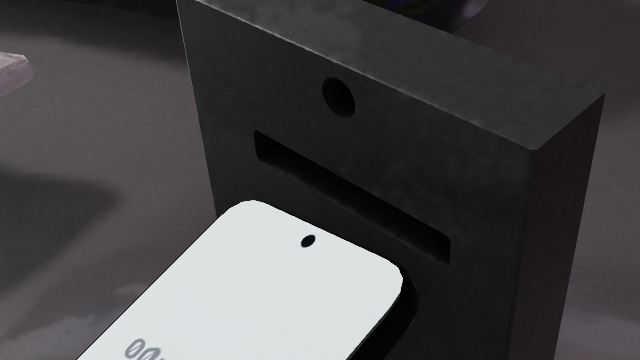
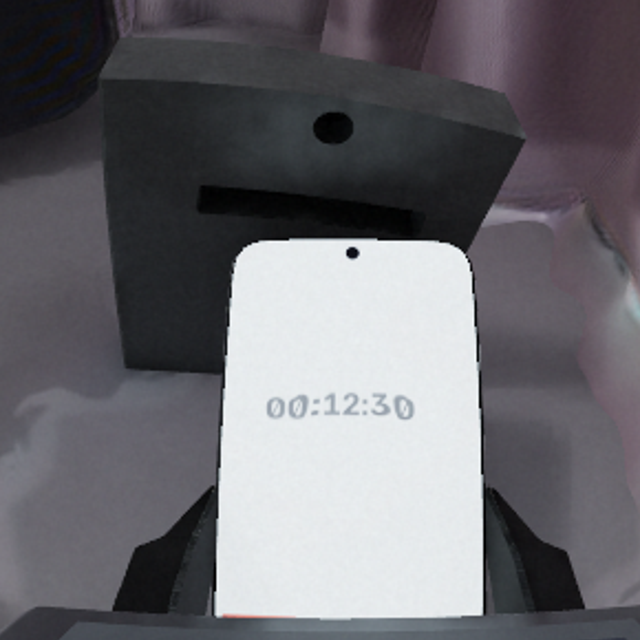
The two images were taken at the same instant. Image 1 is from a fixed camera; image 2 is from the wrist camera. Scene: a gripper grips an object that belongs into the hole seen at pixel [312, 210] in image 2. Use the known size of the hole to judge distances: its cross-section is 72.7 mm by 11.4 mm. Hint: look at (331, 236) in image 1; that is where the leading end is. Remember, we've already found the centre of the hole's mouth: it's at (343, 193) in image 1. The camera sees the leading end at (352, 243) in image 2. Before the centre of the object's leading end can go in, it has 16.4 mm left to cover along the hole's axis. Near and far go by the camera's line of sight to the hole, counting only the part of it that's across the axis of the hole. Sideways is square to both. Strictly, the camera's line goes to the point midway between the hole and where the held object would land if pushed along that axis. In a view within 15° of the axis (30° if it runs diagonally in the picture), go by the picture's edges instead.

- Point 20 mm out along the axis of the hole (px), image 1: (291, 231)
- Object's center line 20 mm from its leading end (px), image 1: (278, 293)
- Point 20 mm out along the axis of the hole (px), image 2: (314, 253)
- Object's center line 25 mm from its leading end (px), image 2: (352, 319)
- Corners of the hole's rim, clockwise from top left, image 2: (197, 184), (428, 213), (417, 238), (195, 212)
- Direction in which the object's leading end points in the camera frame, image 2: [0.02, -0.98, 0.18]
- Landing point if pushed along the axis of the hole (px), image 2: (349, 208)
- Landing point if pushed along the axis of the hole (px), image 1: (373, 204)

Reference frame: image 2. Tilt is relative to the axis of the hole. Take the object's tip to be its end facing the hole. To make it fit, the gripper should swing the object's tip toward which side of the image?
Left

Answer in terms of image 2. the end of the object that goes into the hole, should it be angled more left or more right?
left

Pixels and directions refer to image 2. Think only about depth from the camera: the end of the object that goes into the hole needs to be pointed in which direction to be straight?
Away from the camera

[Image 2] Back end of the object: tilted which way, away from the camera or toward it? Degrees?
Away from the camera, 16°

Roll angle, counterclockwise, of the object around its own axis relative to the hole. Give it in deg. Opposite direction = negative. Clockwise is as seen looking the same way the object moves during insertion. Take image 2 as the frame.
14

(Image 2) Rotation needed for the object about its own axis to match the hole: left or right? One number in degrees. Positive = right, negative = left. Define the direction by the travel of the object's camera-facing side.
14

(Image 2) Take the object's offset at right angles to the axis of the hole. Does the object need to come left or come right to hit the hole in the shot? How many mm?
Left, 11.4 mm

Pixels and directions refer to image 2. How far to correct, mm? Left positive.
11.4 mm
